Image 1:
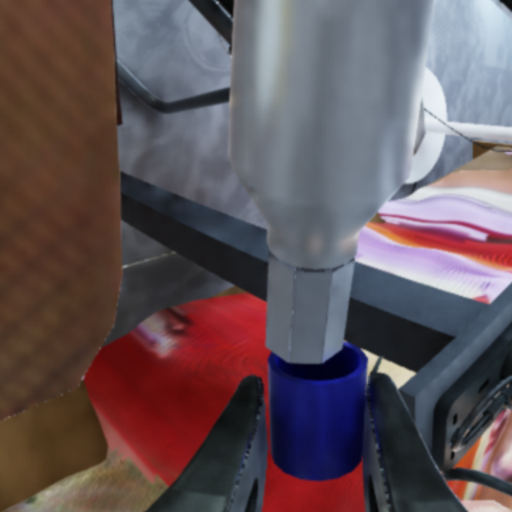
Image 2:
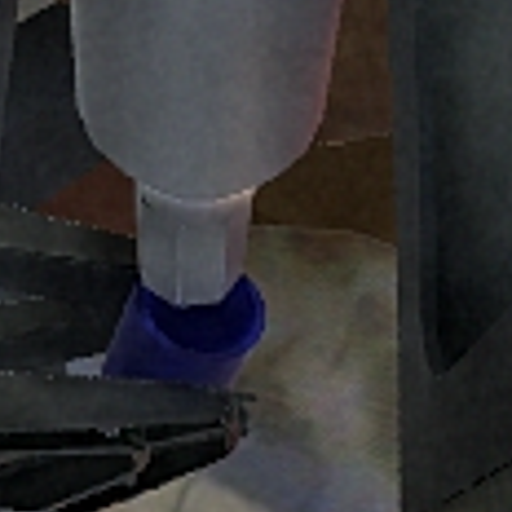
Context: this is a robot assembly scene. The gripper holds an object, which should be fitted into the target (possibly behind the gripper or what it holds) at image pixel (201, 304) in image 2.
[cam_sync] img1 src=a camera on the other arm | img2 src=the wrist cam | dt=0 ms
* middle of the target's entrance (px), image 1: [318, 359]
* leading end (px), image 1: [303, 338]
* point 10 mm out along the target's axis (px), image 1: [318, 309]
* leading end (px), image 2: [189, 261]
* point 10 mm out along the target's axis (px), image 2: [223, 260]
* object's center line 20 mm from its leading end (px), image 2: [193, 167]
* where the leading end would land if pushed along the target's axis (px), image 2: [177, 287]
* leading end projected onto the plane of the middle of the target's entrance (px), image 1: [303, 366]

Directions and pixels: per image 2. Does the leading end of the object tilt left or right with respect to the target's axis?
right

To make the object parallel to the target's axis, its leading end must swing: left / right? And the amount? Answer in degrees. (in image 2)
12° left

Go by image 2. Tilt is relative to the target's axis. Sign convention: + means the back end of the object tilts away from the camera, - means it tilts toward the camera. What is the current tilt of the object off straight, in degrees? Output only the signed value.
-10

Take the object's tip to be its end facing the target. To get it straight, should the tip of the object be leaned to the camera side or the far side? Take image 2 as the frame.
Lean it 10° to the camera side.

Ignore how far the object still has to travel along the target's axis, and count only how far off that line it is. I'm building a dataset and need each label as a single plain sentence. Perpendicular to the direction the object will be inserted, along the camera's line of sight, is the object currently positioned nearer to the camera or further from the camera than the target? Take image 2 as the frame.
It is positioned further from the camera.

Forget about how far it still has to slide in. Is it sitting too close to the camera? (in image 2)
No

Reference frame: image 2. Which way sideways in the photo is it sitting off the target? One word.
left

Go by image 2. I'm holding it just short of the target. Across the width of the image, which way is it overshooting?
To the left.
